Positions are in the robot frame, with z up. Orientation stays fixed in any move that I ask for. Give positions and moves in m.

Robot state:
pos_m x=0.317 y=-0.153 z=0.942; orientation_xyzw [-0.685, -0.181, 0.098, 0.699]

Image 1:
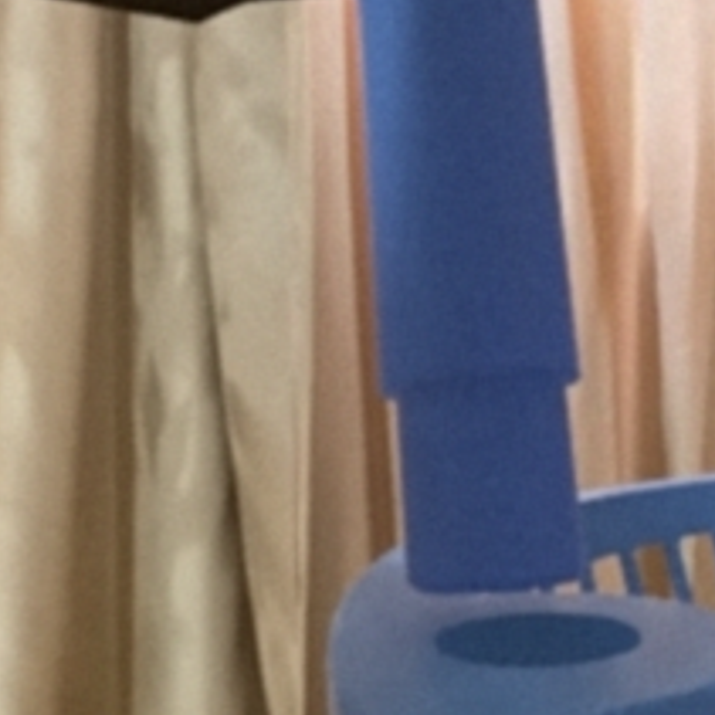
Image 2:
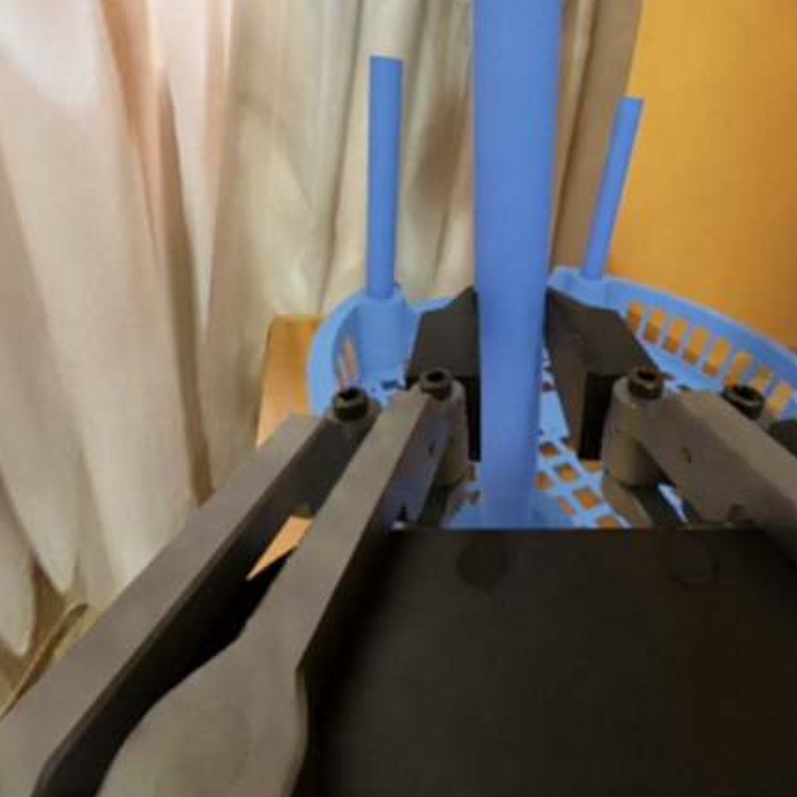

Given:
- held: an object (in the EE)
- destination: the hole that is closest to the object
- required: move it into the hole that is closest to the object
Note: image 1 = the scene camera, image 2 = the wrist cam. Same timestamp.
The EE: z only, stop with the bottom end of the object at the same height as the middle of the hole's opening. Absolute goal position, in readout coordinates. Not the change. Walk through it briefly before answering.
Now at x=0.317 y=-0.153 z=0.942
Move by x=0.000 y=0.000 z=-0.003
x: 0.317 + 0.000 = 0.317
y: -0.153 + 0.000 = -0.153
z: 0.942 - 0.003 = 0.939
=> x=0.317 y=-0.153 z=0.939
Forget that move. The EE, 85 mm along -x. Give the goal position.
x=0.232 y=-0.153 z=0.942
